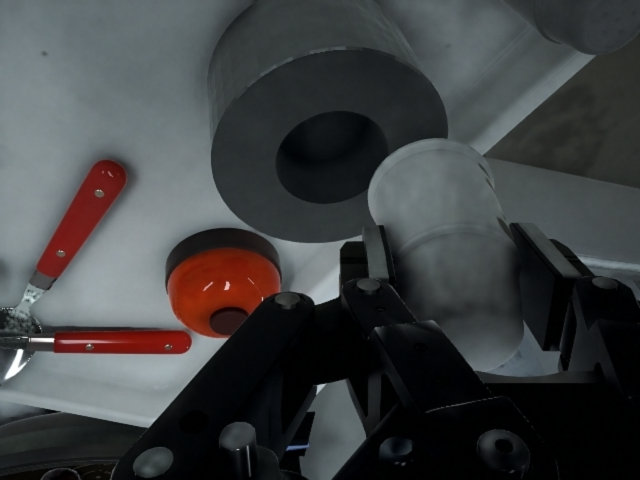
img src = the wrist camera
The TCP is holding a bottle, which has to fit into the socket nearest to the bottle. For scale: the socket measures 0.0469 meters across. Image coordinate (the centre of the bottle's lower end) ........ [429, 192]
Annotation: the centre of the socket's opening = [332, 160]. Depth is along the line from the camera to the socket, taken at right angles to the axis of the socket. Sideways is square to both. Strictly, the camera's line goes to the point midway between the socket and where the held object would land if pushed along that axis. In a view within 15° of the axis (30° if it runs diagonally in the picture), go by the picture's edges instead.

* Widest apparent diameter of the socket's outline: 115 px
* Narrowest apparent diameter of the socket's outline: 90 px
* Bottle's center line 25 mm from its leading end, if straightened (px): [453, 243]
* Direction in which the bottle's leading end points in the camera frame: [0.01, -0.62, 0.78]

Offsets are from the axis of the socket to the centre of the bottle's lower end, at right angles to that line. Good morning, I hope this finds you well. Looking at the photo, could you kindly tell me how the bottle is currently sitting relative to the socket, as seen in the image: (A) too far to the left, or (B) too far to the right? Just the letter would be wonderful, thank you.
B
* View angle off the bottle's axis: 35 degrees
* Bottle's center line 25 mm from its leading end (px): [441, 236]

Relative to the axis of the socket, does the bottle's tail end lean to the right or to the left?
Left

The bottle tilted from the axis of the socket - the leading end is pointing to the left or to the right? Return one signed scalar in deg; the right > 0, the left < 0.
7
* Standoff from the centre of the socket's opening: 39 mm

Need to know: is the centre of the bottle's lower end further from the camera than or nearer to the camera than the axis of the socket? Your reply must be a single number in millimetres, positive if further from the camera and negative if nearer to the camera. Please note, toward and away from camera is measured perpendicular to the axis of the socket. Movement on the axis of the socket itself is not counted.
-2

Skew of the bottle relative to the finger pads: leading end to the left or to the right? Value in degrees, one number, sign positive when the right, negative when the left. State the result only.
0

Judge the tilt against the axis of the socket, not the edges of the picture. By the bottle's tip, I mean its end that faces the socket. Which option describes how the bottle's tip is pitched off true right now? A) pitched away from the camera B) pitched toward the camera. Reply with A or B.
A

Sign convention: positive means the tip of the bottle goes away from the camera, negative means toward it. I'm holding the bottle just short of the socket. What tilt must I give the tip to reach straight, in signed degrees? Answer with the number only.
-11
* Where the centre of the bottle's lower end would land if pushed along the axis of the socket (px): [399, 129]
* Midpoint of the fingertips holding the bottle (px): [442, 253]
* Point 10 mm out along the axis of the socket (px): [337, 176]
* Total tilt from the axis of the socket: 13 degrees
